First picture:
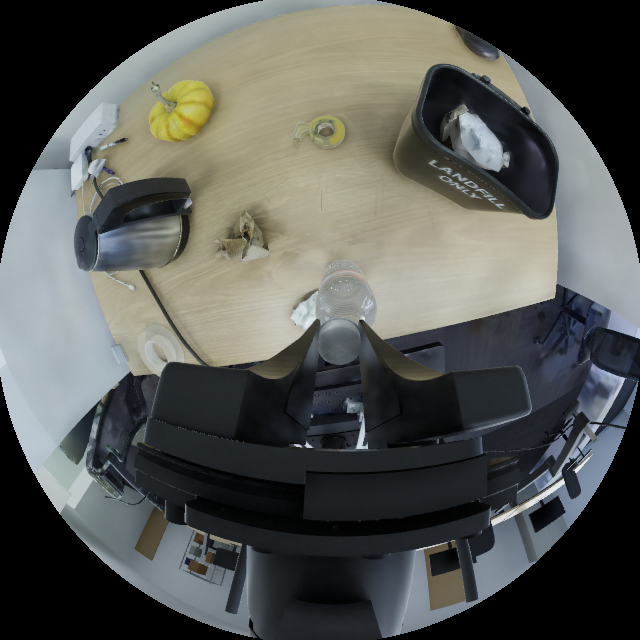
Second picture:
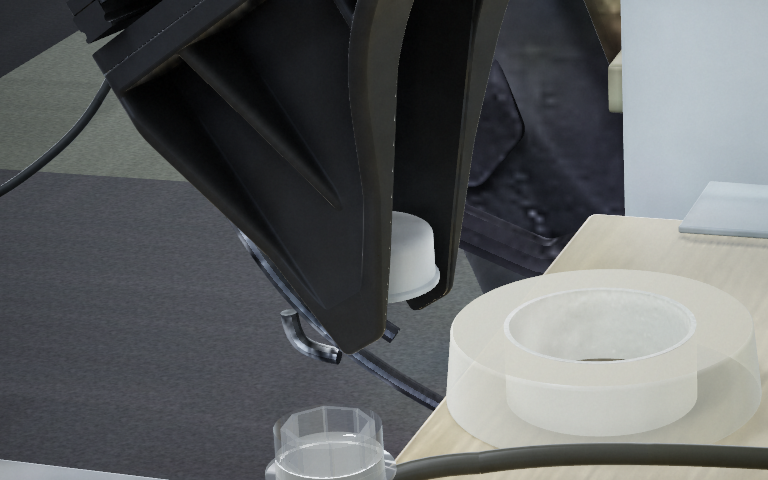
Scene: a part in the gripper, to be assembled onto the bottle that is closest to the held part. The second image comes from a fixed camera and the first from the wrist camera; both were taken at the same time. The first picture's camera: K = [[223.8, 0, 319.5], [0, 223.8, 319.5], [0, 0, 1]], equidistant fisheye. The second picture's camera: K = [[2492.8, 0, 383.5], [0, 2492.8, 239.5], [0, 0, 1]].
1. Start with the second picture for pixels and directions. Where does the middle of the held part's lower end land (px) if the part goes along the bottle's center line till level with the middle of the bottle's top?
(384, 421)

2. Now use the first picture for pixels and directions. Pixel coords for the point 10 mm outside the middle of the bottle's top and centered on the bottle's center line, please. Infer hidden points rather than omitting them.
(348, 335)

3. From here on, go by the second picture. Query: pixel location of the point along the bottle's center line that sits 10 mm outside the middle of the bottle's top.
(324, 385)

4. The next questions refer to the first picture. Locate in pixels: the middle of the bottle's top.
(348, 329)

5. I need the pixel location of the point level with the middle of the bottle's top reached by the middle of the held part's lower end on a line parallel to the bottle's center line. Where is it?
(339, 317)

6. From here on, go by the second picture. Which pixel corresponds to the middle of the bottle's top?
(327, 424)

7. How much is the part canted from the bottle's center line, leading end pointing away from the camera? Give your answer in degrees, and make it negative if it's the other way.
1

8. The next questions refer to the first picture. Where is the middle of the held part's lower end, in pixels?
(339, 337)

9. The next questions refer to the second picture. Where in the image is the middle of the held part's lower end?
(376, 280)

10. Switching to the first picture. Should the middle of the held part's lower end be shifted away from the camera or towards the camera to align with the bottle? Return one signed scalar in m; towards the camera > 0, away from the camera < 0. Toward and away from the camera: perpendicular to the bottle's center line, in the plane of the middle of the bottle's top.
-0.0114

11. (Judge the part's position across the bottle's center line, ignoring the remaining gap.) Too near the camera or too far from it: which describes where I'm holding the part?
Too near the camera.
